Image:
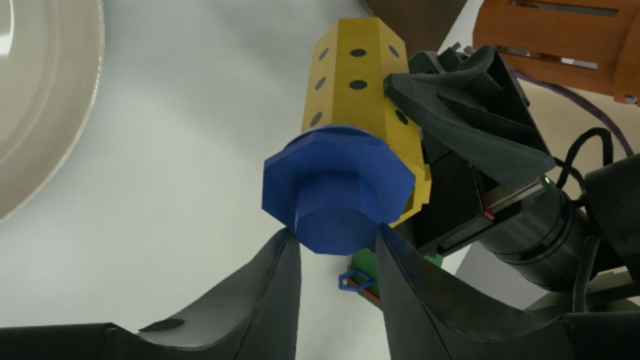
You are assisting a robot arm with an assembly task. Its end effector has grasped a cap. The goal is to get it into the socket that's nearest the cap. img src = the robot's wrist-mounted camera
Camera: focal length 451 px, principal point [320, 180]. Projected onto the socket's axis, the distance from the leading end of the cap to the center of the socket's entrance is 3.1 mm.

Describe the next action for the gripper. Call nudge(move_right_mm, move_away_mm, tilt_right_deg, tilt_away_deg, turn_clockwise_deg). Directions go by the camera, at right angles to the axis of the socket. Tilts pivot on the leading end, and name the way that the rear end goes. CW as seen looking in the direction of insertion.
nudge(8.8, 17.5, -3, -5, 0)
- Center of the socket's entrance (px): [359, 193]
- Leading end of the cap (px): [334, 162]
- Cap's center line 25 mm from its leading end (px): [336, 222]
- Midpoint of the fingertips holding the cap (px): [334, 215]
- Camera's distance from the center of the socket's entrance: 16.6 cm
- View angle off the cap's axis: 46.0°
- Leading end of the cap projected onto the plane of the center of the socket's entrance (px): [335, 156]
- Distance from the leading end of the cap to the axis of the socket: 19.6 mm
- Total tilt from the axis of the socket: 5.9°
